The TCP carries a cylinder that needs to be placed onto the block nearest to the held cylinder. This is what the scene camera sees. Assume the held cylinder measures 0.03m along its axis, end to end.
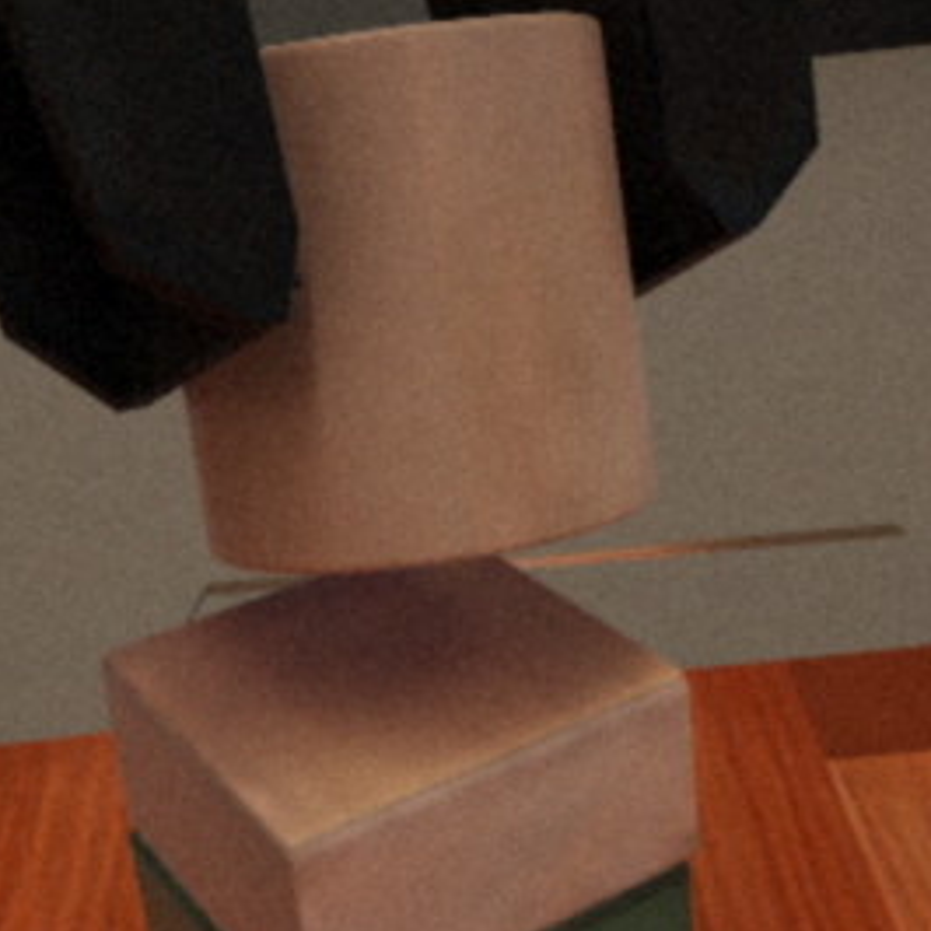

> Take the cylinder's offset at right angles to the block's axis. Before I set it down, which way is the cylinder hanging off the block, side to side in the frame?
Right
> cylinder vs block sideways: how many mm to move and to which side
4.4 mm, left
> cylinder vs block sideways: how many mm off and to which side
4.4 mm, right
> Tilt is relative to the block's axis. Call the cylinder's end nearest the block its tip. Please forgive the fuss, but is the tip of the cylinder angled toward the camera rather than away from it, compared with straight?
Yes
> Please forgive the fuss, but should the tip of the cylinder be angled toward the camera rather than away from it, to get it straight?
No
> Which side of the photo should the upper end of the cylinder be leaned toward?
The right.
